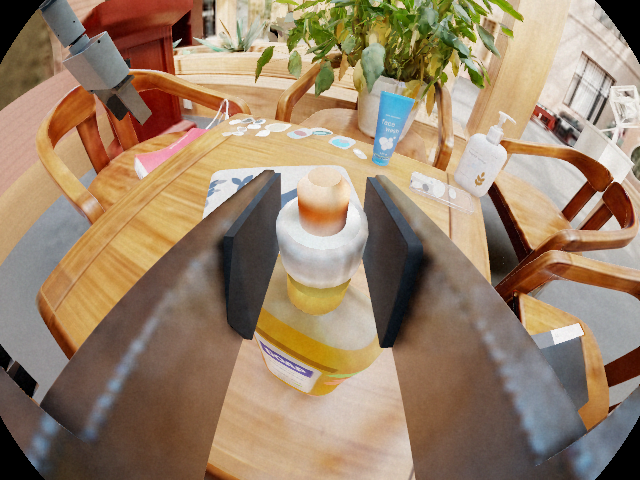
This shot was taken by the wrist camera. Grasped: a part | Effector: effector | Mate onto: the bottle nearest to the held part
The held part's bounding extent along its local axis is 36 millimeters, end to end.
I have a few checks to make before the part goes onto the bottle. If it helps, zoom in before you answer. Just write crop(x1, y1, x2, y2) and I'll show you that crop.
crop(220, 140, 420, 340)
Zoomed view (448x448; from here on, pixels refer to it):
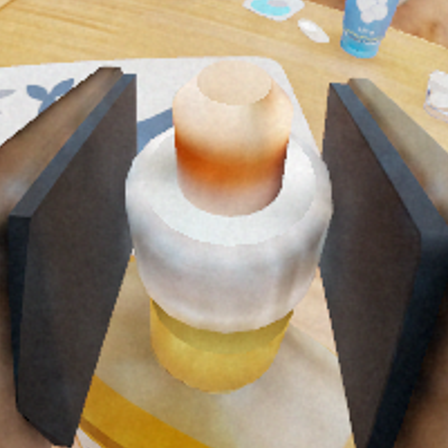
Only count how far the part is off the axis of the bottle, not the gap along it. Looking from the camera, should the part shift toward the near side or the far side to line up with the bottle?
Near side
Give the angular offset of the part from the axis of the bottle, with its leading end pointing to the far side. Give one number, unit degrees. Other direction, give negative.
3
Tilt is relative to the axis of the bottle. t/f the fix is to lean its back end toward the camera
false
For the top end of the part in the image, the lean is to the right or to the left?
left
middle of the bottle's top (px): (223, 289)
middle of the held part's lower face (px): (227, 251)
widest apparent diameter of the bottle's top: 147 px
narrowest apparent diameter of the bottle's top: 121 px
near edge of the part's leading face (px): (212, 331)
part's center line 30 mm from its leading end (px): (232, 118)
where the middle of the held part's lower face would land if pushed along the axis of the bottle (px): (224, 264)
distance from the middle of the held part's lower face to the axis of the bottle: 5.2 mm
